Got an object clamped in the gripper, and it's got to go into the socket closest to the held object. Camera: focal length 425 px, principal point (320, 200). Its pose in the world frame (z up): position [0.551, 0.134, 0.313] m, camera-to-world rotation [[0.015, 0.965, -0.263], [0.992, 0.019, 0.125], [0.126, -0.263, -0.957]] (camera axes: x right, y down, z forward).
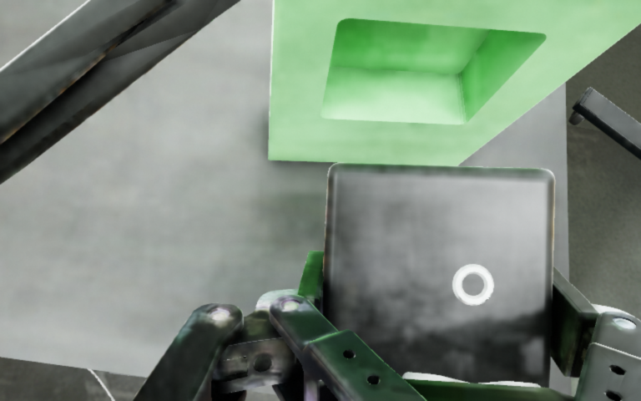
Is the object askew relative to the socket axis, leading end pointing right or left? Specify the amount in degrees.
6° right

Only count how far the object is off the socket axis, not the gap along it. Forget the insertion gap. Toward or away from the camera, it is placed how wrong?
Too far away from the camera

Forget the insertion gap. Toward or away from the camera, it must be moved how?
Toward the camera

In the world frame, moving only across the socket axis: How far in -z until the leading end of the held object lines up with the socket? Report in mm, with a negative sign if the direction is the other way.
-5

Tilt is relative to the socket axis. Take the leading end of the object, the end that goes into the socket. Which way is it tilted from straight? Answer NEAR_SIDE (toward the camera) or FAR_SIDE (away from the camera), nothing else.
NEAR_SIDE

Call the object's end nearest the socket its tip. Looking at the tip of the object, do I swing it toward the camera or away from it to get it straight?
Away

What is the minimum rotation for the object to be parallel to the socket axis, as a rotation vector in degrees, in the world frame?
[0, -13, 2]

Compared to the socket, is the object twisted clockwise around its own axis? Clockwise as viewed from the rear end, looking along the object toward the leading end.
No

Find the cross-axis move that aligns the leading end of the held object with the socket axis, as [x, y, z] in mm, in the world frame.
[0.0, -3.3, 5.3]

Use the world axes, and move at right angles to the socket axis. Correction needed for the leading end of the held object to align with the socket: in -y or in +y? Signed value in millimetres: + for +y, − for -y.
-3

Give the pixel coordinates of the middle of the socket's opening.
(415, 83)

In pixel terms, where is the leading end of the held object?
(426, 176)

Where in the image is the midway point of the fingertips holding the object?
(420, 269)

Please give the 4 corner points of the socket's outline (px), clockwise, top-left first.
(340, 17), (558, 34), (463, 125), (314, 118)

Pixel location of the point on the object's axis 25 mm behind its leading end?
(424, 237)

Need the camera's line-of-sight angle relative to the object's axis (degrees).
83

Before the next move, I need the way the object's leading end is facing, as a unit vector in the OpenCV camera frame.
[0.04, -1.00, 0.05]

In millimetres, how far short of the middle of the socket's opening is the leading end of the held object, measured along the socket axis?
39 mm

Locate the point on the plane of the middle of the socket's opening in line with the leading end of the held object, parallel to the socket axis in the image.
(419, 90)

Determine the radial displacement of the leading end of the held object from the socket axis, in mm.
6
